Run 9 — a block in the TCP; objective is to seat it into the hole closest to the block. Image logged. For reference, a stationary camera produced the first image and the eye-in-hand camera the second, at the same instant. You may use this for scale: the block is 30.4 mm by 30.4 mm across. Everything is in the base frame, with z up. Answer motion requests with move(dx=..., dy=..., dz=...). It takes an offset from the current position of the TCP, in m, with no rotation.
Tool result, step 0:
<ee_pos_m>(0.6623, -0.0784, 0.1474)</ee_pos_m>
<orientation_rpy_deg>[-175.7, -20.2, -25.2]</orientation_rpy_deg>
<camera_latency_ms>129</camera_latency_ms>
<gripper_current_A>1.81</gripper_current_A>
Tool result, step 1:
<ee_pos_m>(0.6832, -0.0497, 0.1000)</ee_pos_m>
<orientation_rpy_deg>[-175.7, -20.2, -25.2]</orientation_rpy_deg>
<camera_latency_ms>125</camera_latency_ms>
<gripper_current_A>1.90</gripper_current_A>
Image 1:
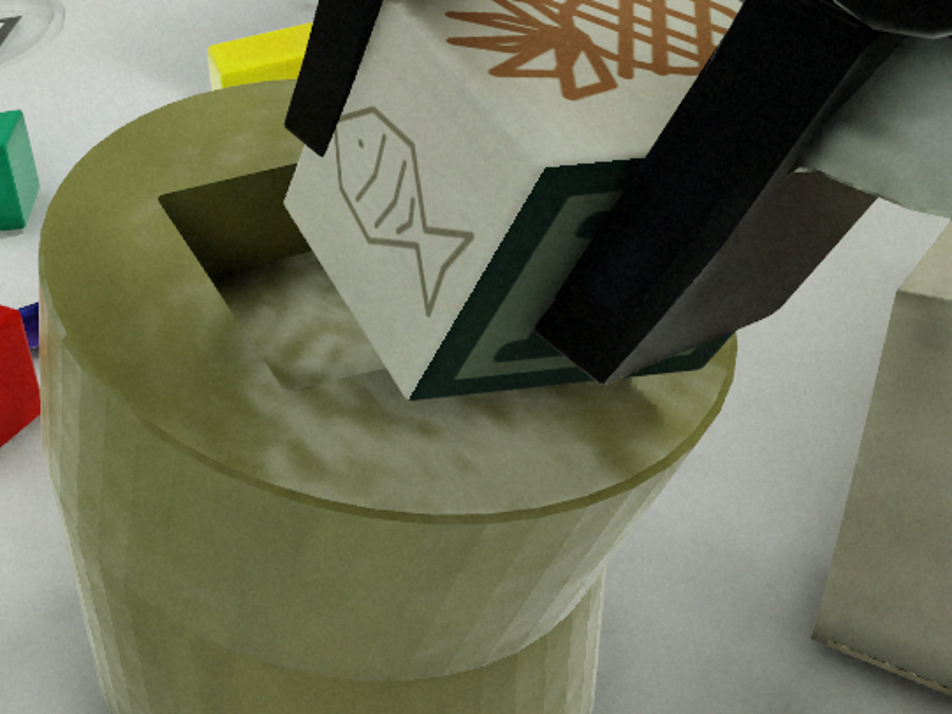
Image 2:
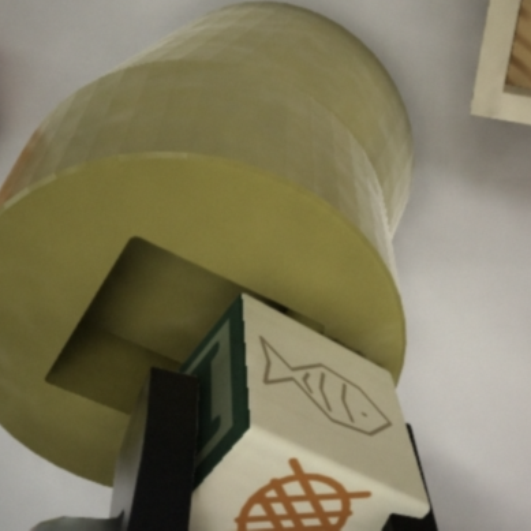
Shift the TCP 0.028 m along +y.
move(dx=0.0000, dy=0.0280, dz=0.0000)

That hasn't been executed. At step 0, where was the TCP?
(0.6623, -0.0784, 0.1474)

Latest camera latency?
125 ms
